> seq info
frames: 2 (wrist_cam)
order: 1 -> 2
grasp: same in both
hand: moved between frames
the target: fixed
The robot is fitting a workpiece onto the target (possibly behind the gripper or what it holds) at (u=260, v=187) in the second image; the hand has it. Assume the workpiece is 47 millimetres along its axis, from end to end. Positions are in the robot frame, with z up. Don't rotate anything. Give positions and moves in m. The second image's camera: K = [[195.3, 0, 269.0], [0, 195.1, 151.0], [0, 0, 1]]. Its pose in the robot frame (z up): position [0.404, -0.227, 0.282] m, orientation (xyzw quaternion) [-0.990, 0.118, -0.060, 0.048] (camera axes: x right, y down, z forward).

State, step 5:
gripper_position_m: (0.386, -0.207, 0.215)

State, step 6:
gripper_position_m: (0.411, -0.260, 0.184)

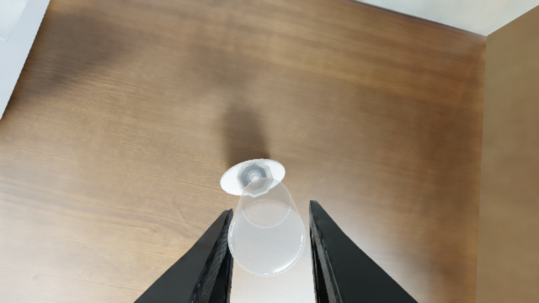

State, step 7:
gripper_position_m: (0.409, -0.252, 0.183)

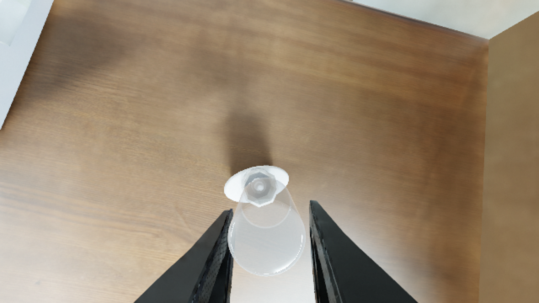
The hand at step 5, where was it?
(0.386, -0.207, 0.215)
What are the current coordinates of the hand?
(0.409, -0.252, 0.183)
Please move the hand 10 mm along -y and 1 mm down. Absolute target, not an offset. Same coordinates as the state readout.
(0.409, -0.262, 0.182)
